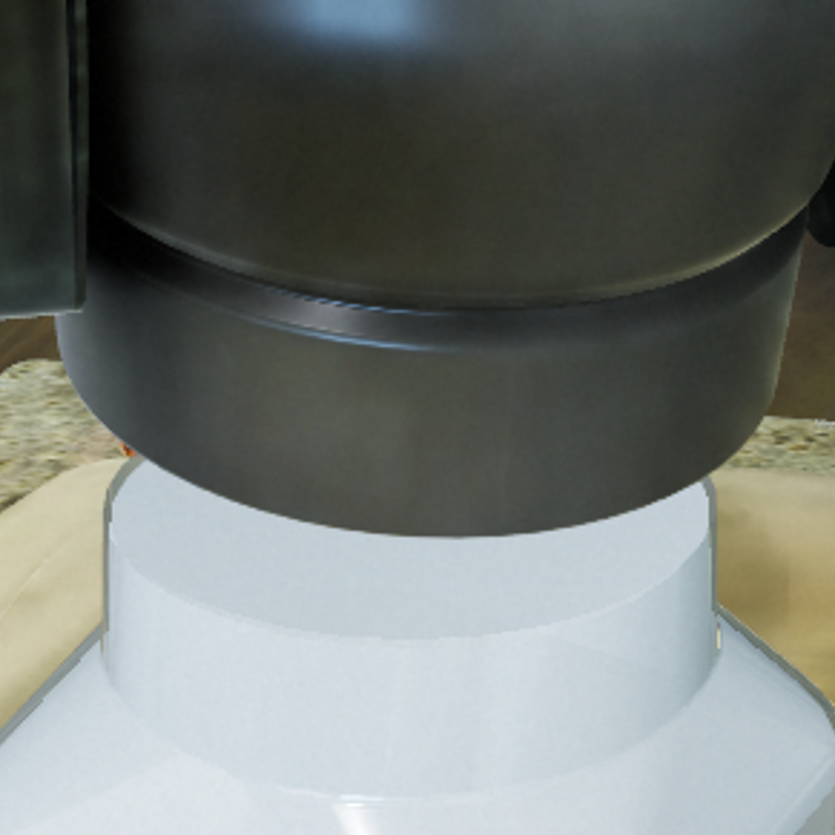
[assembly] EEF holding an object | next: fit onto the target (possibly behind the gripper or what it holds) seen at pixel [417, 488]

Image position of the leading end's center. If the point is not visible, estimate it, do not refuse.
(426, 336)

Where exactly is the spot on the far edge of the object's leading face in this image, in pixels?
(425, 180)

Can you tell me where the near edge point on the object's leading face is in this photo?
(428, 547)

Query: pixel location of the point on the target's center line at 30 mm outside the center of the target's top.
(409, 50)

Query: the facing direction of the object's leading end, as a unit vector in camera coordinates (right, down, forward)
[-0.11, 0.80, 0.60]

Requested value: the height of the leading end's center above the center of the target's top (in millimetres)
11.1 mm

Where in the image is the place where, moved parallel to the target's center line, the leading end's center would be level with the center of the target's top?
(428, 486)

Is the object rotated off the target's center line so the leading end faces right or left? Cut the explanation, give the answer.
left

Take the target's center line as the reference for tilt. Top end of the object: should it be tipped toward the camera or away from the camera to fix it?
away

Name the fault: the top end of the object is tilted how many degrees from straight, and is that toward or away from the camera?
9 degrees toward the camera
